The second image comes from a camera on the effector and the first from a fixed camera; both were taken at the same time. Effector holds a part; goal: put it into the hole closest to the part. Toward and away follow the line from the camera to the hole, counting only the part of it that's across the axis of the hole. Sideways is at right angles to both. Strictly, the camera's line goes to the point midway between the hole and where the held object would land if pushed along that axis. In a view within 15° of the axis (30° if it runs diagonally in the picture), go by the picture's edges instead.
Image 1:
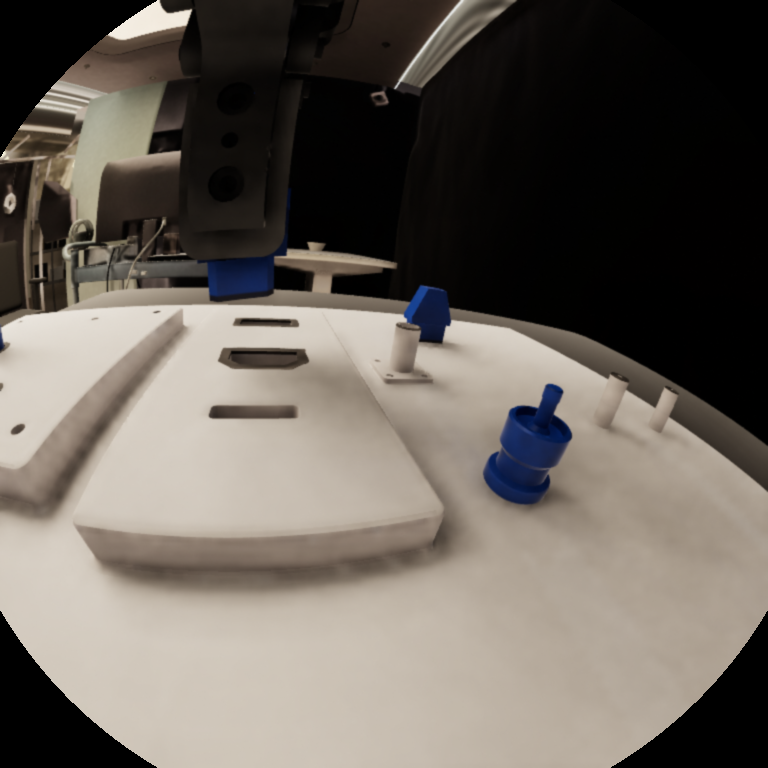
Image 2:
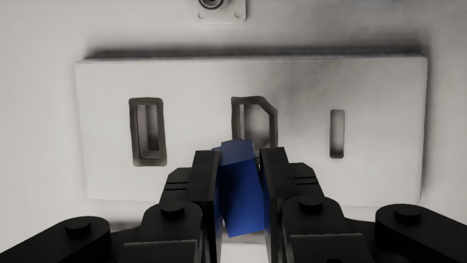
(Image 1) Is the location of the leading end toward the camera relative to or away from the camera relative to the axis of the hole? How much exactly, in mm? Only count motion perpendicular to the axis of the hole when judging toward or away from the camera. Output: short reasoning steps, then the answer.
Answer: Image 1: leading end at x=241, y=294, hole at x=262, y=357
Image 2: leading end at x=240, y=163, hole at x=254, y=131
Let g be the gap along the axis, d the offset away from image 1's camera, and s the offset to the right in image 1
s ≈ -6.0 mm
In image 1 it looks 15.8 mm out along the axis: 0.94 g + 0.35 d + 0.01 s = 15.8
In image 2 it looks 0.0 mm across the axis (right is positive): -0.87 d - 0.49 s = 0.0
Solving: g = 15.6 mm, d = 3.4 mm
Answer: away, 3.4 mm

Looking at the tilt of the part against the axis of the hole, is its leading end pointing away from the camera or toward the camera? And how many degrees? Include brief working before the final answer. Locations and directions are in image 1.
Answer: If it were straight, the part would be seen about 81° from end-on
It's seen about 73° from end-on
Its back end leans 81 - 73 = 8° toward the camera, so its leading end points away from the camera
Answer: away, 8°

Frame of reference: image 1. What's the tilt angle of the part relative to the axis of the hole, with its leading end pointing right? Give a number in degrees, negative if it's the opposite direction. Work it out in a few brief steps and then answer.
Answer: Leading end at x=241, y=294
10 mm back along its center line: x=240, y=255
If it were straight, that would be at x=243, y=255
The difference has a component of 3.2 px left
At about 3.99 px/mm, that's 3.2 / 3.99 = 0.8 mm
Its back end leans asin(0.8 / 10) = 5° that way, so its leading end points right
Answer: 5

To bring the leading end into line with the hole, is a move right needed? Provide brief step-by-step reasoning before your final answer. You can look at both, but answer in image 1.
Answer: Leading end at x=241, y=294, hole at x=262, y=357
Gap along the axis ≈ 15.8 mm
Pushed straight in, it lands at x=240, y=353
Its miss has a component of 22.1 px left
Scale that way ≈ 3.7 px/mm
Offset = 22.1 / 3.7 = 6.0 mm
Answer: yes
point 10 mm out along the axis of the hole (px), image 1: x=263, y=319
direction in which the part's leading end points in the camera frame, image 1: [-0.14, 0.83, 0.54]
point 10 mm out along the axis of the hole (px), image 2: x=250, y=139
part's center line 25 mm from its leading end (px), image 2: x=241, y=197
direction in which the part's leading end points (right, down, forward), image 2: [0.00, -0.30, 0.95]
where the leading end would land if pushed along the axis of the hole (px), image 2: x=246, y=149
